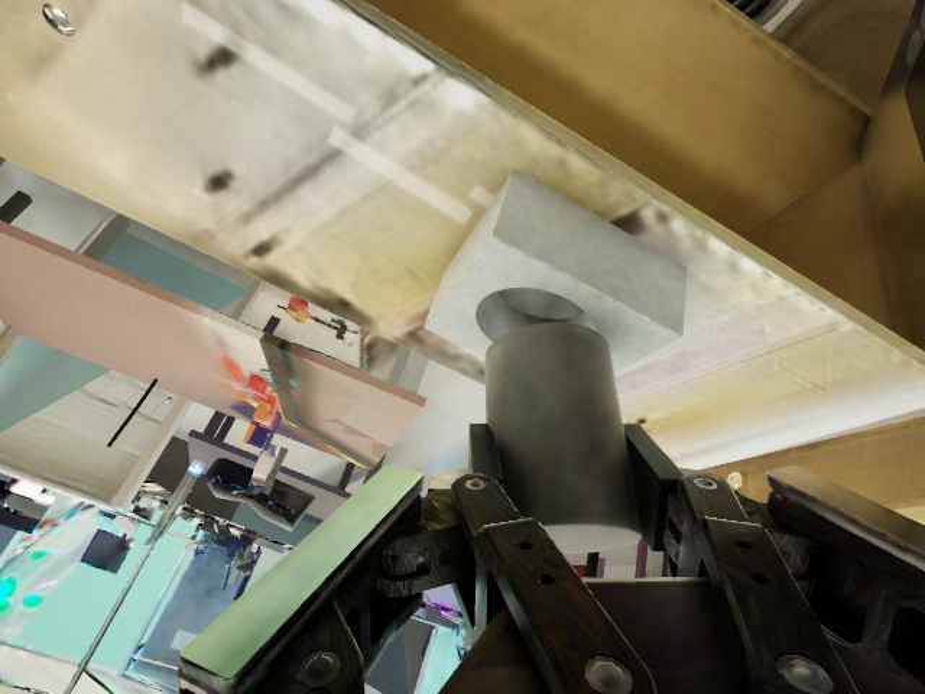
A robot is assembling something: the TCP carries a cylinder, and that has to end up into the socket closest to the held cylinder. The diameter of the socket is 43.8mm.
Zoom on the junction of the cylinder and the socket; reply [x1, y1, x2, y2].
[360, 220, 800, 660]
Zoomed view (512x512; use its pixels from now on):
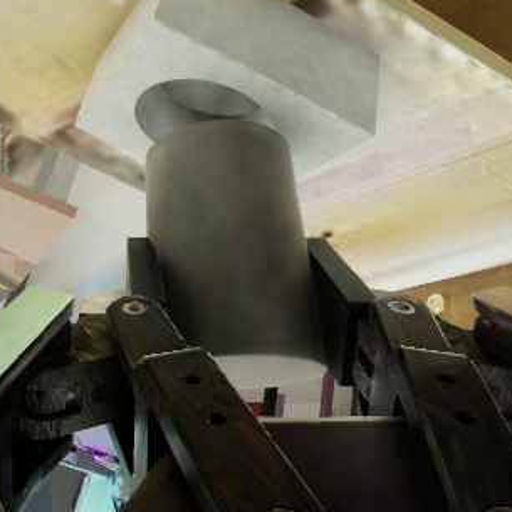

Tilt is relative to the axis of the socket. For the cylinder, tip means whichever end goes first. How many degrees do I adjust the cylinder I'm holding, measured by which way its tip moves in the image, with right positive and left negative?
15°

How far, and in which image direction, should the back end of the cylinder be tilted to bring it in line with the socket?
15° to the left
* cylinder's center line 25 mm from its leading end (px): x=223, y=236
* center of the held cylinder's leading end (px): x=216, y=158
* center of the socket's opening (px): x=201, y=125
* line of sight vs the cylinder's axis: 60°
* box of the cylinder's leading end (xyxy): [145, 118, 290, 191]
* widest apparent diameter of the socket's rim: 141 px
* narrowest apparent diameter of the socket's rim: 81 px
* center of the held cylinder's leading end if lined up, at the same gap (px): x=194, y=155

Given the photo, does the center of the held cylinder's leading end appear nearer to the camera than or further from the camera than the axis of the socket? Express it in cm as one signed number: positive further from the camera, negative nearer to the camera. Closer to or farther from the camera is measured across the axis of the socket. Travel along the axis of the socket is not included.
-0.11
